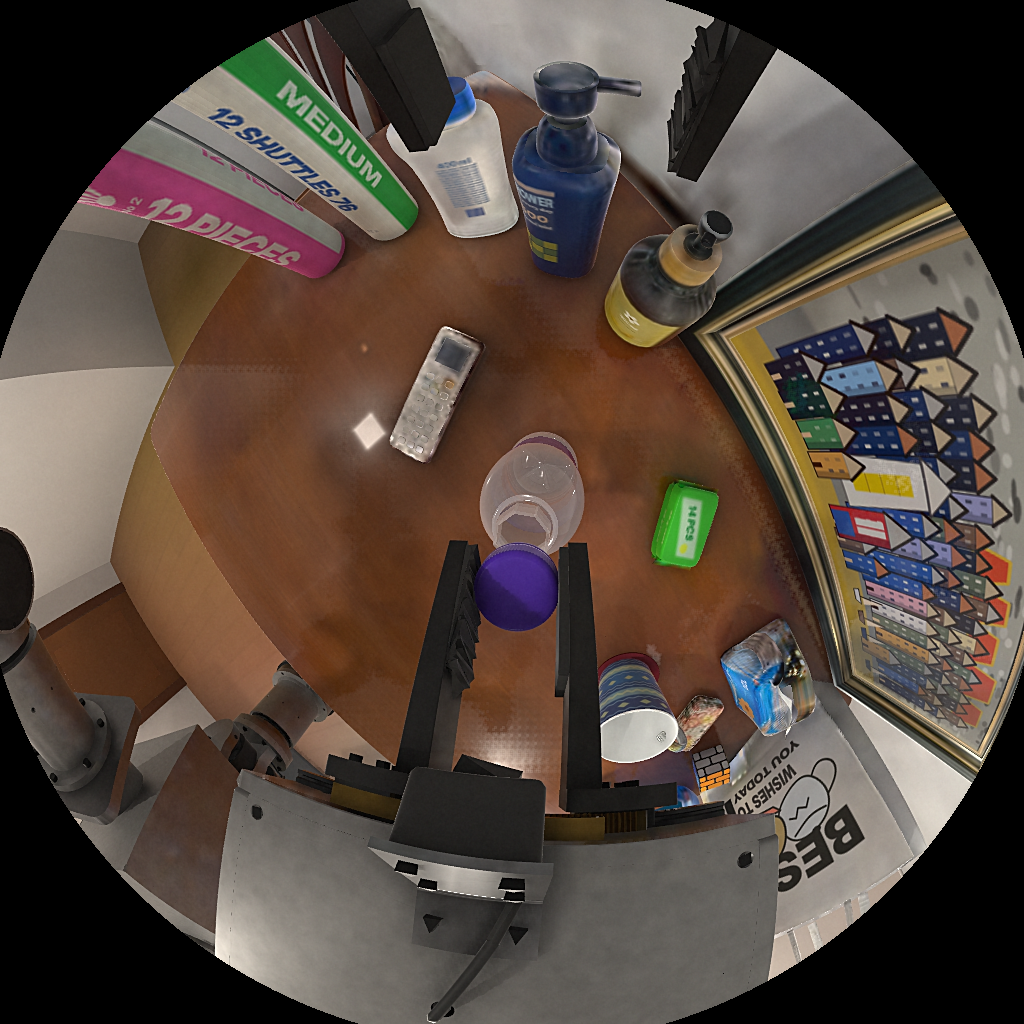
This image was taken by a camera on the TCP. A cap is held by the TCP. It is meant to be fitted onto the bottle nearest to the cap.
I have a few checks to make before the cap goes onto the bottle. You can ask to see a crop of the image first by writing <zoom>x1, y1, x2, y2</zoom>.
<zoom>460, 450, 650, 640</zoom>
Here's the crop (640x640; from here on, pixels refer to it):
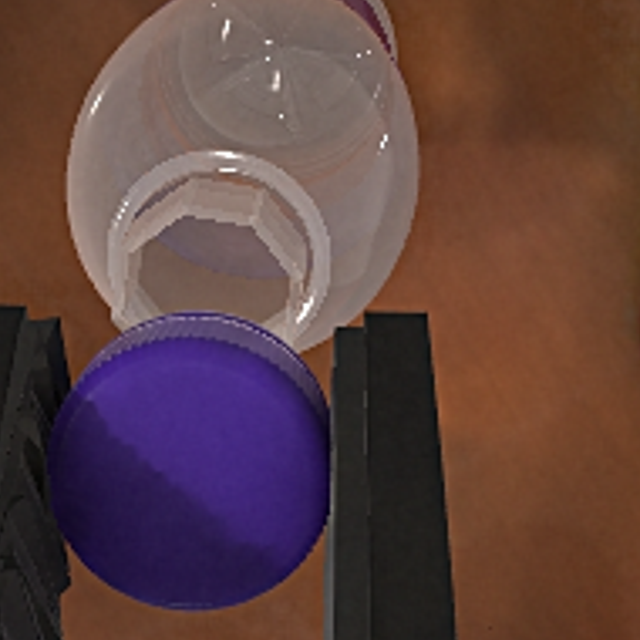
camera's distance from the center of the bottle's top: 15.4 cm
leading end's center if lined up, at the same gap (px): [188, 354]
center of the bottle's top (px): [205, 298]

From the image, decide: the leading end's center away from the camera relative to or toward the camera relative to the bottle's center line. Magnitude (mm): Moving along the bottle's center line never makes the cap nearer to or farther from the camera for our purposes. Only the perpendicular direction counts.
9.7 mm away

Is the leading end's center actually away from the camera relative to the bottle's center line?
yes
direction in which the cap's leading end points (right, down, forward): [0.09, -0.10, 0.99]
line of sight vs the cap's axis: 16.9°
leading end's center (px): [199, 437]
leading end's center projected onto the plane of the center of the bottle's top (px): [214, 375]
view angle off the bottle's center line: 20.7°
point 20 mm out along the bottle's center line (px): [186, 360]

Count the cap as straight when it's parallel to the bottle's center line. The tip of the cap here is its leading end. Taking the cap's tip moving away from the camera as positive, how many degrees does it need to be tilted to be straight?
-10.0°

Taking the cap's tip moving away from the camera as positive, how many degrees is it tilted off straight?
10.0°
